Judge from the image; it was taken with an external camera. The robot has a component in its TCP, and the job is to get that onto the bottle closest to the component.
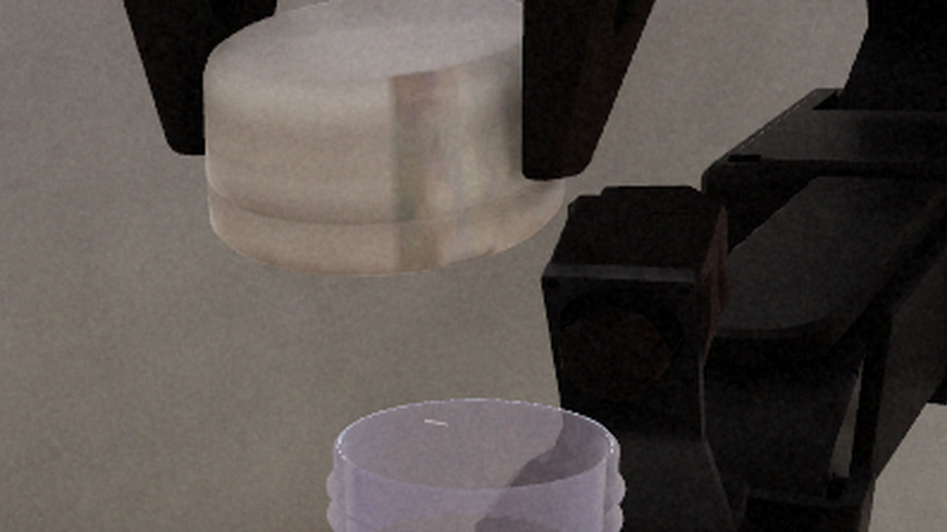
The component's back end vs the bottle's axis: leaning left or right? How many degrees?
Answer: Left, 1°

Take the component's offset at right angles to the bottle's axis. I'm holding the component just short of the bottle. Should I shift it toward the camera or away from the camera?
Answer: I should shift it toward the camera.

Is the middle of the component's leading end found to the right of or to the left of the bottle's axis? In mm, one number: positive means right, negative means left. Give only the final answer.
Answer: -10.9

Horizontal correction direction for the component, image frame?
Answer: right

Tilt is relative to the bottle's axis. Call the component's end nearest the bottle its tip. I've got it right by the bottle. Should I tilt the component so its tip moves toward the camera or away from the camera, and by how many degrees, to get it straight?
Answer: Tip toward the camera, 13°

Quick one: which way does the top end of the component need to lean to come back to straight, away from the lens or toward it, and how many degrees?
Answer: Away from the lens, 13°
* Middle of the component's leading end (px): (383, 207)
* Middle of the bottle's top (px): (472, 440)
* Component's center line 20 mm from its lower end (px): (377, 36)
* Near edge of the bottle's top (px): (477, 491)
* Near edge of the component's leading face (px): (377, 282)
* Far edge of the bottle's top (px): (468, 398)
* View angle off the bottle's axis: 71°
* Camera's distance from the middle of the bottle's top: 16.0 cm
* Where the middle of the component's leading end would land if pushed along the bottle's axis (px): (385, 431)
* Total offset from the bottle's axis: 11.5 mm
